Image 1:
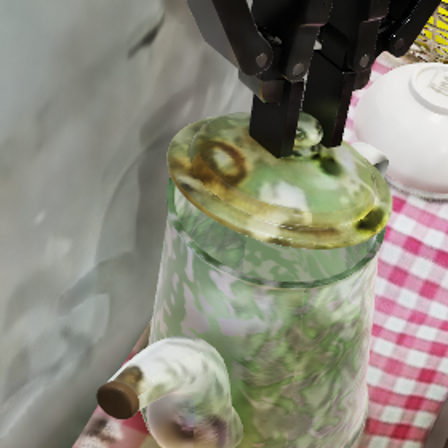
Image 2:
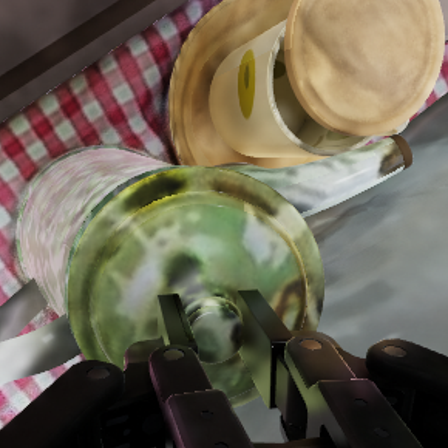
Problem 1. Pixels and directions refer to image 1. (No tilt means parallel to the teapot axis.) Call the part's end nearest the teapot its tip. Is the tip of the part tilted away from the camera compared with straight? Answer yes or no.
no

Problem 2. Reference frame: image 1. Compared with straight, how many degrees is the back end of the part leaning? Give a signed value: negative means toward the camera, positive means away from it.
+12°

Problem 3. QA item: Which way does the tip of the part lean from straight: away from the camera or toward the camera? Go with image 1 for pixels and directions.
The tip leans 12° toward the camera.

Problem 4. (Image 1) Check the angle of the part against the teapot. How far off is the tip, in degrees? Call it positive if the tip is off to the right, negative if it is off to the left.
-4°
